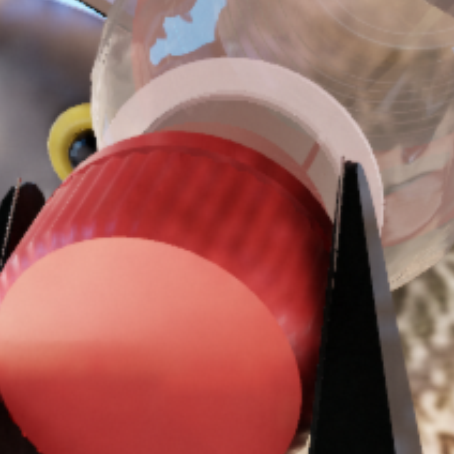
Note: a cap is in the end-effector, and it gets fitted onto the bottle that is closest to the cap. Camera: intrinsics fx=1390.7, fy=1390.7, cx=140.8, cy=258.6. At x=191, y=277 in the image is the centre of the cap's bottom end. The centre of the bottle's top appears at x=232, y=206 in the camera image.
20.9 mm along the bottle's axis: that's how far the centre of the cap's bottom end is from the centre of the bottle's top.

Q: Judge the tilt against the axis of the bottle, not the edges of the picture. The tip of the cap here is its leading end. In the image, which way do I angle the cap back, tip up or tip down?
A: Tip down

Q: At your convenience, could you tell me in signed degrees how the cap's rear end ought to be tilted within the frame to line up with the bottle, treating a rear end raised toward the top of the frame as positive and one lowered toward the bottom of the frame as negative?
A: +7°

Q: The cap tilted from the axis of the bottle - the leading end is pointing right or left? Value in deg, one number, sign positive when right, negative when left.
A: -1
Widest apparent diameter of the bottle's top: 298 px
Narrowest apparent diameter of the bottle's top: 272 px
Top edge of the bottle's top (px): x=236, y=60
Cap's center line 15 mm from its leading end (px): x=150, y=362
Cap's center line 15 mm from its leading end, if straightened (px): x=147, y=342
